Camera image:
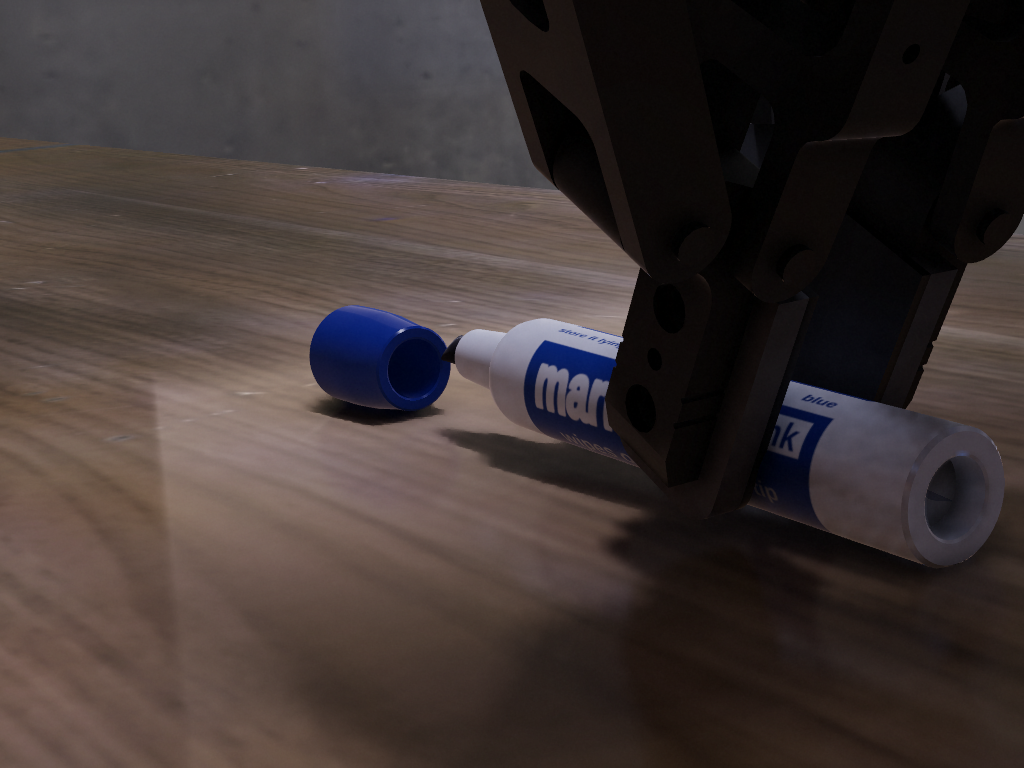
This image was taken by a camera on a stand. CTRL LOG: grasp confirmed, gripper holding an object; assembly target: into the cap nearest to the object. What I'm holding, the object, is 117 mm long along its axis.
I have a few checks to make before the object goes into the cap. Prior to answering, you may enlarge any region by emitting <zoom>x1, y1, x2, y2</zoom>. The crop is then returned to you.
<zoom>280, 200, 530, 450</zoom>
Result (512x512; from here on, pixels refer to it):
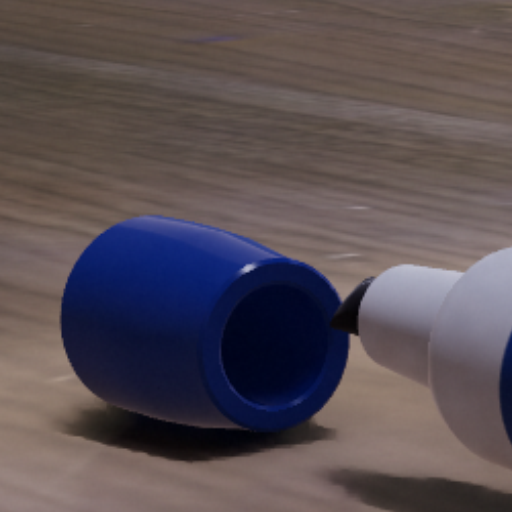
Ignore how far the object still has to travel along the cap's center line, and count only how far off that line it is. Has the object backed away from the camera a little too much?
No
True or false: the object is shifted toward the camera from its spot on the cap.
True
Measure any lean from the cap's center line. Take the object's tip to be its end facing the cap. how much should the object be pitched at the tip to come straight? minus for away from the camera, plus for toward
-2.1°
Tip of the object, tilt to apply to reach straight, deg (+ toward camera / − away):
-2.1°
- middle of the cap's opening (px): [276, 345]
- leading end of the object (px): [338, 309]
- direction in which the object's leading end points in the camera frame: [-0.56, -0.18, 0.81]
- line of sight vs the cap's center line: 31.0°
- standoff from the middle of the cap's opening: 11.4 mm
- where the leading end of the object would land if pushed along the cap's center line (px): [270, 293]
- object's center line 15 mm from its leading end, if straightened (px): [433, 331]
